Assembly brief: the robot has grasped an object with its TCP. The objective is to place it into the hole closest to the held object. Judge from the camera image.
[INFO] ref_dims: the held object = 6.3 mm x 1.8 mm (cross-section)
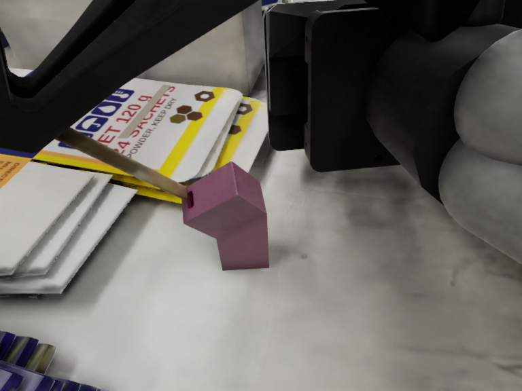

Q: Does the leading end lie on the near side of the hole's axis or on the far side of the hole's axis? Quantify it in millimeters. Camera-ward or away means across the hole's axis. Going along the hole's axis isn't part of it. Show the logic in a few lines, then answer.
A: Leading end at (184, 193), hole at (190, 199)
Gap along the axis ≈ 0.7 mm
Pushed straight in, it lands at (186, 193)
Its miss has a component of 6.5 px to the far side
Scale that way ≈ 1.64 px/mm
Offset = 6.5 / 1.64 = 4.0 mm
Final answer: Far side, 4.0 mm
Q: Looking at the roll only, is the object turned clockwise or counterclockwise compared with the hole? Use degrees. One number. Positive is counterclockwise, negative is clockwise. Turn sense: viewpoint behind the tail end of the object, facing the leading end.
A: 1
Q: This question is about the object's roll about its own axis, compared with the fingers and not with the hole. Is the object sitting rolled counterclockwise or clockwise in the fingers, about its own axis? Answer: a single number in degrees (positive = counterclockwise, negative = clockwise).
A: -16
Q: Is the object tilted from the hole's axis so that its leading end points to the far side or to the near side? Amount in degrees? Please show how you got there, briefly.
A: If it were straight, the object would be seen about 51° from end-on
It's seen about 49° from end-on
Its tail end leans 51 - 49 = 2° to the near side, so its leading end points to the far side
Final answer: Far side, 2 deg
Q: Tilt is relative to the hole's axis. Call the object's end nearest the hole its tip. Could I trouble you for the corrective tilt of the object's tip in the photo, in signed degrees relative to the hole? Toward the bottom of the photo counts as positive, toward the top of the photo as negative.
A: +2°
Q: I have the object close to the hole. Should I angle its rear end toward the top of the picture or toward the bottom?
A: Top
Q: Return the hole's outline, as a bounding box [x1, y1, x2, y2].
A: [187, 191, 193, 208]
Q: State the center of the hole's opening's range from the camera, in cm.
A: 14.7 cm
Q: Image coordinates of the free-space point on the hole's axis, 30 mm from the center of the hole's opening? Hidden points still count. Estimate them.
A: (127, 165)
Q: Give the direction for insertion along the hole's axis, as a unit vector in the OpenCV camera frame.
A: [0.54, 0.38, 0.75]
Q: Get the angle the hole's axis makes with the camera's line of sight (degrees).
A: 50 deg
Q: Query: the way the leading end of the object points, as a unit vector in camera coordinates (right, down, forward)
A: [0.53, 0.34, 0.78]
